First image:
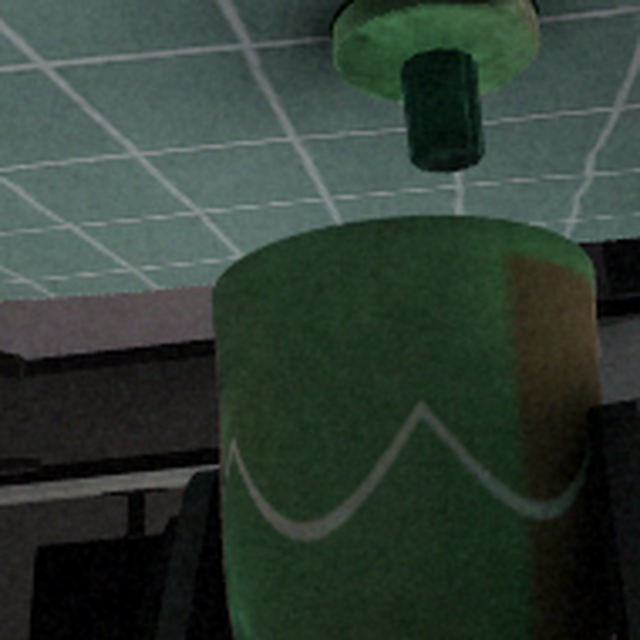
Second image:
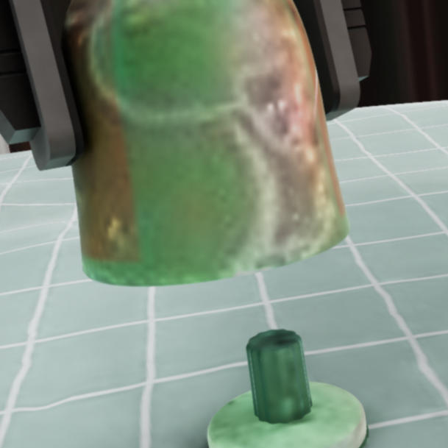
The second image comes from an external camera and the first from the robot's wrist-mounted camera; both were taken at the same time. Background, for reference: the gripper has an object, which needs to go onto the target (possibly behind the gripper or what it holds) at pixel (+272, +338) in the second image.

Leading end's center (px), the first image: [405, 289]
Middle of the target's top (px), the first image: [447, 162]
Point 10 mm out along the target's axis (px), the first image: [453, 216]
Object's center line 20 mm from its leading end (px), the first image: [414, 415]
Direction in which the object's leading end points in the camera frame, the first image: [-0.09, -0.89, 0.45]
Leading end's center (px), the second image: [218, 249]
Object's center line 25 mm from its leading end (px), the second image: [200, 138]
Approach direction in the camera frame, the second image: [0.11, 0.91, 0.40]
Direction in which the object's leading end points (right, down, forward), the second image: [0.13, 0.95, 0.30]
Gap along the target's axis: 22 mm
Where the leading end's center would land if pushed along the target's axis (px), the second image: [233, 339]
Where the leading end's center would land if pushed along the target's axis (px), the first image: [394, 160]

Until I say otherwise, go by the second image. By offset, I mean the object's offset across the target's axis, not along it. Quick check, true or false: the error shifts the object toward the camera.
False

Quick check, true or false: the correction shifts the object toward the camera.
True

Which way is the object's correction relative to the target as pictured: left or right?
Right

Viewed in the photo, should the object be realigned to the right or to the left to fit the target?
Right

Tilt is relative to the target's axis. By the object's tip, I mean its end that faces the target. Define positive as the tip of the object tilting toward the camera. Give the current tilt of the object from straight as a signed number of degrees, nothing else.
6

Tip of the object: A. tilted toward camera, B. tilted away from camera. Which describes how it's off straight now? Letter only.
A

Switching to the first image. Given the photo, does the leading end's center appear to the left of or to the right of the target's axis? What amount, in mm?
Left, 9 mm

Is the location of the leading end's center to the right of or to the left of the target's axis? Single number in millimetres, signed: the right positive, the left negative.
-9
